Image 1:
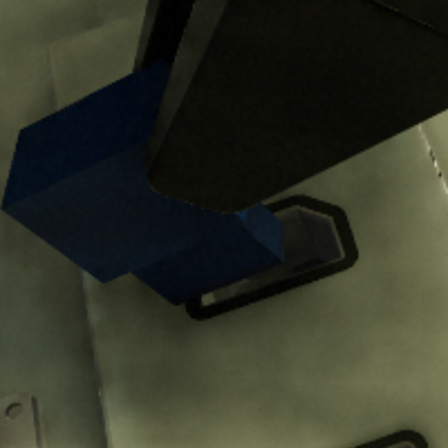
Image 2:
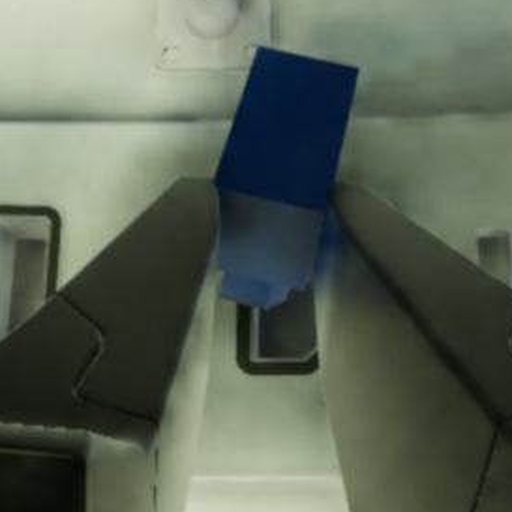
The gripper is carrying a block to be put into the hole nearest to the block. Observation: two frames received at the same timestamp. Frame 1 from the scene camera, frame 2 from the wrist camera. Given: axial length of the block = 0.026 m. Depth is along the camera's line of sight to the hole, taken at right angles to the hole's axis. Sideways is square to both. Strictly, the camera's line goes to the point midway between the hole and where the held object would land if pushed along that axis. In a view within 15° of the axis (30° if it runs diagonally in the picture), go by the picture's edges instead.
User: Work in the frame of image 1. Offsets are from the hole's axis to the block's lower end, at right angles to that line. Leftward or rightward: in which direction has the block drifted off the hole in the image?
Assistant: Leftward
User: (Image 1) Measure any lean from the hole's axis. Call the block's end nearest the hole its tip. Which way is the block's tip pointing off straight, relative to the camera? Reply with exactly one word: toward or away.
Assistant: toward
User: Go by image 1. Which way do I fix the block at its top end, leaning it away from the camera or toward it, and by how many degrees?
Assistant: Toward the camera, 11°
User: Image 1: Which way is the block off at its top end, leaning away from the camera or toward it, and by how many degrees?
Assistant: Away from the camera, 11°
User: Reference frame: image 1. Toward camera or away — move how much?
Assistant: 3 mm away from the camera.
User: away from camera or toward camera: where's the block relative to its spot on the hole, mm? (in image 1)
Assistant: toward camera, 3 mm
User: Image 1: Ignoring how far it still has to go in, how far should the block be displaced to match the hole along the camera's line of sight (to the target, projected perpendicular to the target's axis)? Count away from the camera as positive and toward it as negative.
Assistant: +3 mm
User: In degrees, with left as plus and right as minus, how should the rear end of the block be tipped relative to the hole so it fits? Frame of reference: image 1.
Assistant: -16°
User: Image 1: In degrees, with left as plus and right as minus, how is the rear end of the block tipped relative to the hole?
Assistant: +16°
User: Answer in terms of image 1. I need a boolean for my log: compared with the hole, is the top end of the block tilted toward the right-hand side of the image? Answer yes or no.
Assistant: no
